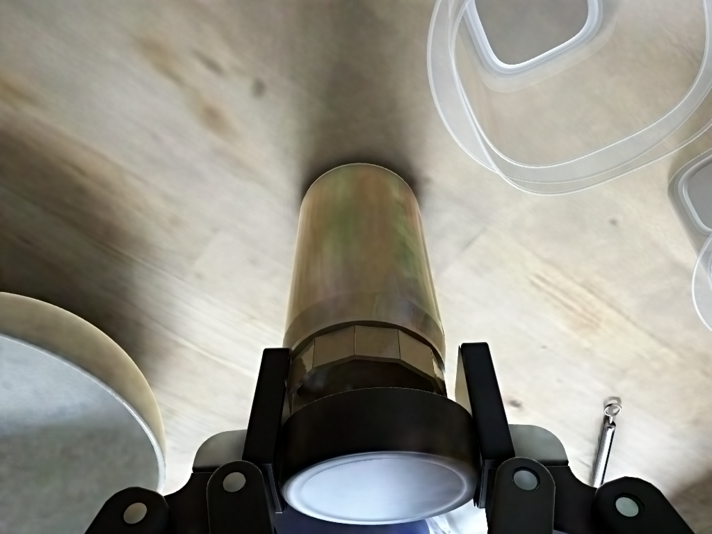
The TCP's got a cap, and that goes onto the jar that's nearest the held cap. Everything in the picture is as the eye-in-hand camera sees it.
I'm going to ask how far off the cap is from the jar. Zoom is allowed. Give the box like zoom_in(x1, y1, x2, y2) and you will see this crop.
zoom_in(200, 184, 550, 534)
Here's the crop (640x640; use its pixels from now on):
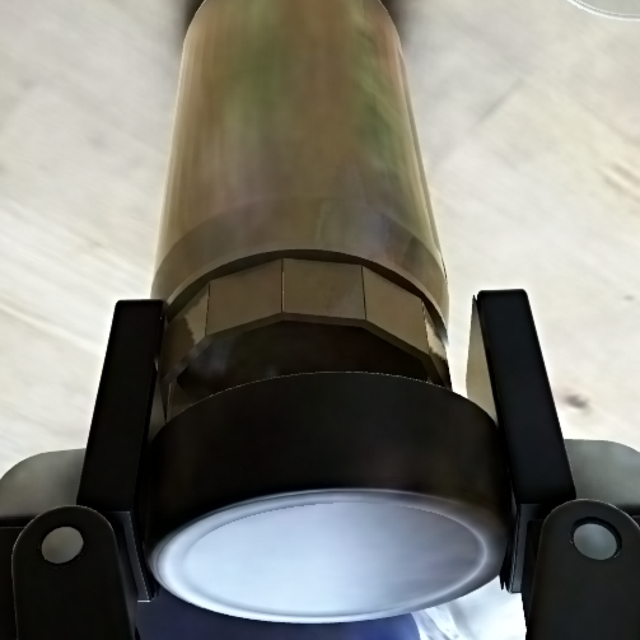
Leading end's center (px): [325, 456]
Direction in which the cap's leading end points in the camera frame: [-0.03, -0.73, 0.68]
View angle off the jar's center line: 50°
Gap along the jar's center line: 5.9 mm
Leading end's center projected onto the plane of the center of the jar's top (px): [323, 422]
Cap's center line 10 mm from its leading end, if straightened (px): [327, 519]
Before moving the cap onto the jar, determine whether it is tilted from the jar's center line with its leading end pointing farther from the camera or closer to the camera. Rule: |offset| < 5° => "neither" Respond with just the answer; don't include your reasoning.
Closer
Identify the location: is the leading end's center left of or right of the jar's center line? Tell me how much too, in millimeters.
3.1 mm right
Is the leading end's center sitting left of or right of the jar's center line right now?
Right
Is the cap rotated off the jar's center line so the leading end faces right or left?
Left
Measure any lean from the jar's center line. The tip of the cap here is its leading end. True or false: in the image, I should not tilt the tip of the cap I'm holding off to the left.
True
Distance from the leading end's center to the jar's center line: 3.1 mm
